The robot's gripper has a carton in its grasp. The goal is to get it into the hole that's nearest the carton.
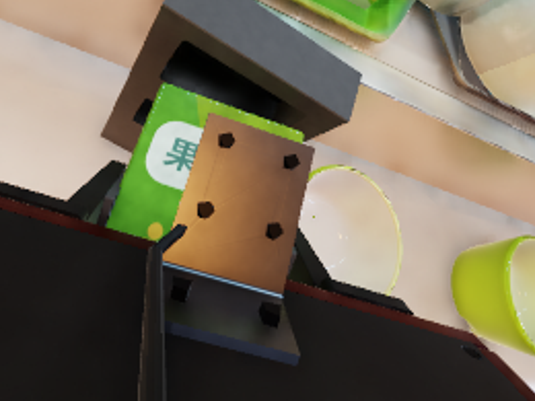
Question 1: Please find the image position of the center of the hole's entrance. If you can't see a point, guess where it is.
[229, 95]
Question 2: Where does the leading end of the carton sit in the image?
[224, 125]
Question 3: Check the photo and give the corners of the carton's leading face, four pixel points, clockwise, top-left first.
[162, 79], [305, 131], [272, 161], [153, 120]
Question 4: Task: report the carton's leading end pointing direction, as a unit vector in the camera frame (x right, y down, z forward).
[0.23, -0.84, 0.49]
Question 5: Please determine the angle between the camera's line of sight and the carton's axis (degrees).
64
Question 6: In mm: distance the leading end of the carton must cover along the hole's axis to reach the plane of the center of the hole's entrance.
15.9 mm
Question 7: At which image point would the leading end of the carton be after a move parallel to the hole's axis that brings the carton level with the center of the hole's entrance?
[236, 98]
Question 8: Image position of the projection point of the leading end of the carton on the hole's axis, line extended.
[217, 122]
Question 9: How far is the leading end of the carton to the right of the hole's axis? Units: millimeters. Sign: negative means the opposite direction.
3.6
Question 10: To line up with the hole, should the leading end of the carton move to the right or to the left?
left
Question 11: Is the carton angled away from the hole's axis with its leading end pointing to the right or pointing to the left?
left
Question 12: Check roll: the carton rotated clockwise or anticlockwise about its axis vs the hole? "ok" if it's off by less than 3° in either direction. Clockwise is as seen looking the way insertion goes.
anticlockwise
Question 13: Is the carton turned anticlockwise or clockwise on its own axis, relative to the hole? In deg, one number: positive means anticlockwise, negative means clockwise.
10
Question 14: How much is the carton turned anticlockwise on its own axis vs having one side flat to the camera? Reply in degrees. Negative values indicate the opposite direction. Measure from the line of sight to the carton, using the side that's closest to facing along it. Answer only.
-7
